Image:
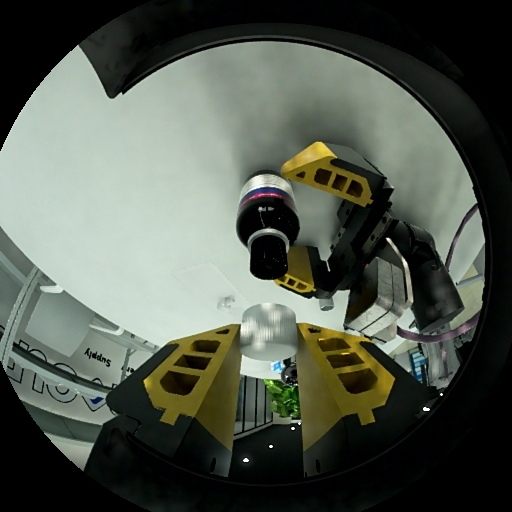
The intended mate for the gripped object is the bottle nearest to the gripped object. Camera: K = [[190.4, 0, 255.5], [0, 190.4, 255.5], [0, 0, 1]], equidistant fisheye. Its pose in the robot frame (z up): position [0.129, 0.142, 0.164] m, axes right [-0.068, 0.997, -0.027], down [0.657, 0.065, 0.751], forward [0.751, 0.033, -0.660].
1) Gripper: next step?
Tilt the gripped object's tail end 8° away from the camera, pivoting on its leading end. Then slide it straight on.
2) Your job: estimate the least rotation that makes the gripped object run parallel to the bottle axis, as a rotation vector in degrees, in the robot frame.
[-2, 7, 0]
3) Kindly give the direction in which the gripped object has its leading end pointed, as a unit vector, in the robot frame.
[0.13, 0.03, -0.99]
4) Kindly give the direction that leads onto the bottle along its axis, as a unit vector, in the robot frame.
[0.00, 0.00, -1.00]
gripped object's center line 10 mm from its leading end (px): [268, 335]
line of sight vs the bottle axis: 53°
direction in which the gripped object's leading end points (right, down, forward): [0.05, -0.66, 0.75]
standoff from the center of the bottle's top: 30.9 mm
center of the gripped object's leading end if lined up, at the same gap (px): [269, 317]
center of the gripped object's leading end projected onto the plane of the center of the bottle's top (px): [268, 270]
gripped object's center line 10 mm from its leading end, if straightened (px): [269, 336]
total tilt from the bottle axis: 8°
